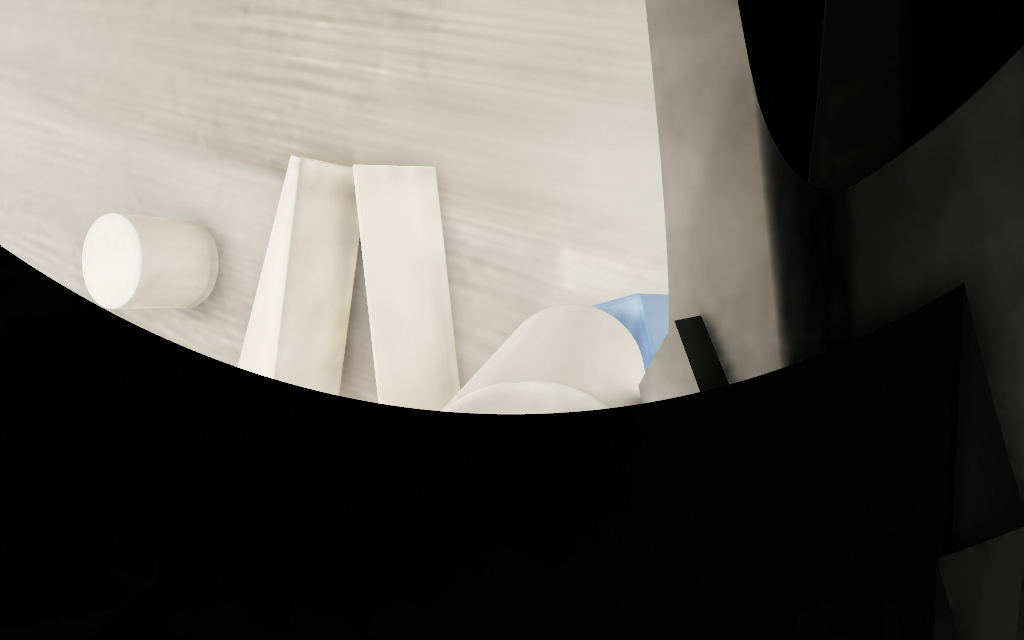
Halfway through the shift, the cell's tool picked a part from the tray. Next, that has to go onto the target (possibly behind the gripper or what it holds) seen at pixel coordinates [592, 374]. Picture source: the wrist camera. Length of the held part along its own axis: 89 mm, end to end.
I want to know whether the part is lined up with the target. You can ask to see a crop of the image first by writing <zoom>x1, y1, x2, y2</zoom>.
<zoom>350, 140, 740, 530</zoom>
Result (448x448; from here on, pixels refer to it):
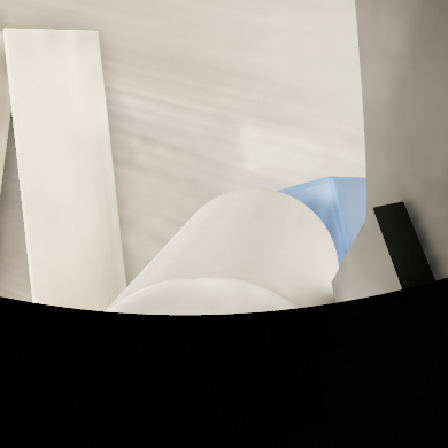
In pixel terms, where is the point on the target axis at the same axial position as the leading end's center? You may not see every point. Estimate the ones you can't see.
[254, 272]
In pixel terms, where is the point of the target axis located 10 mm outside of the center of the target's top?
[254, 272]
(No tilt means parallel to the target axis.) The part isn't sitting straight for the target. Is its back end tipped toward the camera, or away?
Toward
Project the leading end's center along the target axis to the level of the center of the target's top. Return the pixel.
[279, 266]
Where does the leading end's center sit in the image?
[255, 269]
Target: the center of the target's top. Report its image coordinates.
[278, 268]
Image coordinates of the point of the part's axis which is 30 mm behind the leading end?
[244, 303]
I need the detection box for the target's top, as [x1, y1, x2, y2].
[196, 173, 369, 358]
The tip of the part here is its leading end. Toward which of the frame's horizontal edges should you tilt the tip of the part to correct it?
Toward the bottom edge
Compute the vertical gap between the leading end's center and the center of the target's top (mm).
9.9 mm
